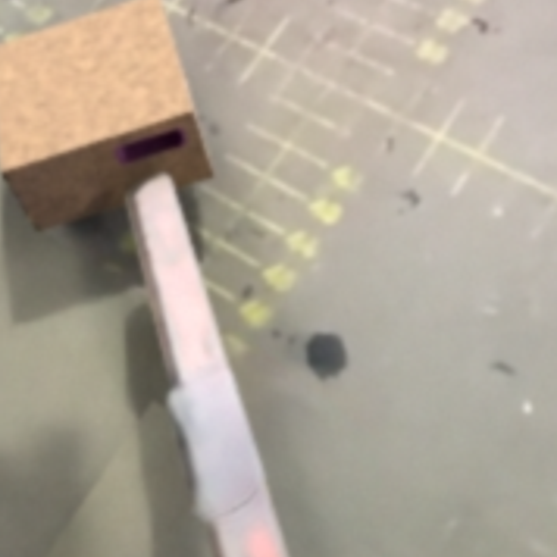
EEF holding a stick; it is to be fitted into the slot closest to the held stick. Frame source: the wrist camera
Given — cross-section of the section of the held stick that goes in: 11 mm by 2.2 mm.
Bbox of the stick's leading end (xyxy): [126, 168, 164, 193]
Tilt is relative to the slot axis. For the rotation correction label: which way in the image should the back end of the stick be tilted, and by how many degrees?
Left, 1.8°
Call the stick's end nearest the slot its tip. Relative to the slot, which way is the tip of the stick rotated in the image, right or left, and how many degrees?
Left, 1.8 degrees
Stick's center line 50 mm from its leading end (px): (196, 362)
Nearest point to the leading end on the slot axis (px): (155, 163)
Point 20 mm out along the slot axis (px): (167, 215)
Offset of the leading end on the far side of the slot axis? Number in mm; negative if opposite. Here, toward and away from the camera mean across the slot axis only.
4.8
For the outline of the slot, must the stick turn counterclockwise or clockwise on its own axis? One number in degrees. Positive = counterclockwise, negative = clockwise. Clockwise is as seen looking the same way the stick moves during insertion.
-14.3
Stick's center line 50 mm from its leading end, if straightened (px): (191, 380)
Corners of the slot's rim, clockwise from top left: (117, 148), (178, 128), (184, 144), (123, 163)
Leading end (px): (145, 180)
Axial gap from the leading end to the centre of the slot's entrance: 5.2 mm
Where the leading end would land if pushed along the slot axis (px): (141, 163)
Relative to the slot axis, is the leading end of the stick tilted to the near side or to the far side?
Far side
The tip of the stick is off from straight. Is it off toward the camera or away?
away
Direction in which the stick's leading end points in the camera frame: [-0.19, -0.67, 0.72]
